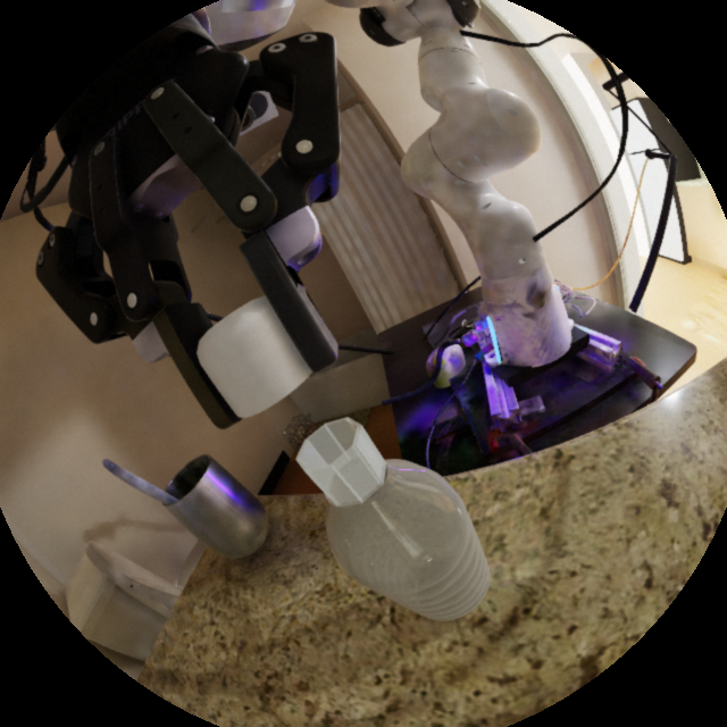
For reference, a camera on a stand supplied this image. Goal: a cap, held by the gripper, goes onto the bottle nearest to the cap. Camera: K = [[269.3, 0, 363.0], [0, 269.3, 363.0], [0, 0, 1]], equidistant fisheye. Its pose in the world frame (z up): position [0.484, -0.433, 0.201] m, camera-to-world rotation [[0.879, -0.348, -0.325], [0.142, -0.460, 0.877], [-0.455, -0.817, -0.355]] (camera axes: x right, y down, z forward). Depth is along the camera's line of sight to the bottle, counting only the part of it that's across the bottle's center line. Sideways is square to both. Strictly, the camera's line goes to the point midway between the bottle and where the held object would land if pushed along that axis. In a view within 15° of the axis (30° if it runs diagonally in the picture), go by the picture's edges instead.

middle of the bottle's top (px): (327, 442)
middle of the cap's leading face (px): (276, 385)
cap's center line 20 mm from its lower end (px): (237, 326)
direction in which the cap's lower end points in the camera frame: [0.47, 0.81, 0.34]
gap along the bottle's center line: 22.4 mm
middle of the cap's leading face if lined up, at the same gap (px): (285, 384)
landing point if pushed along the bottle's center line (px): (317, 441)

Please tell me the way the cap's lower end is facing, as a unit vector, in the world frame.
[0.02, -0.01, -1.00]

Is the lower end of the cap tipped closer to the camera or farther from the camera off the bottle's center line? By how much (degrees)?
closer, 1°

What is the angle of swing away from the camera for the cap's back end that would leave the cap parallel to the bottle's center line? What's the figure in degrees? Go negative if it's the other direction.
-1

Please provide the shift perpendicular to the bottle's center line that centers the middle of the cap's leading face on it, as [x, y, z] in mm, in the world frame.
[4.3, -1.9, 0.0]

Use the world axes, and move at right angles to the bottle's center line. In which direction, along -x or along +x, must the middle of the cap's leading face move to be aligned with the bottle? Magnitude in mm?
+x, 4.3 mm

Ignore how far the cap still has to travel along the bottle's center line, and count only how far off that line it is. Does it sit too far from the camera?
Yes.

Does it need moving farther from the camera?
No.

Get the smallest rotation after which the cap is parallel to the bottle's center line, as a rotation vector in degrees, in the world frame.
[0, 1, 0]

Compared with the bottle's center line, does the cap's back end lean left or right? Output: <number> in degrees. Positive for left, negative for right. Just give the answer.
1
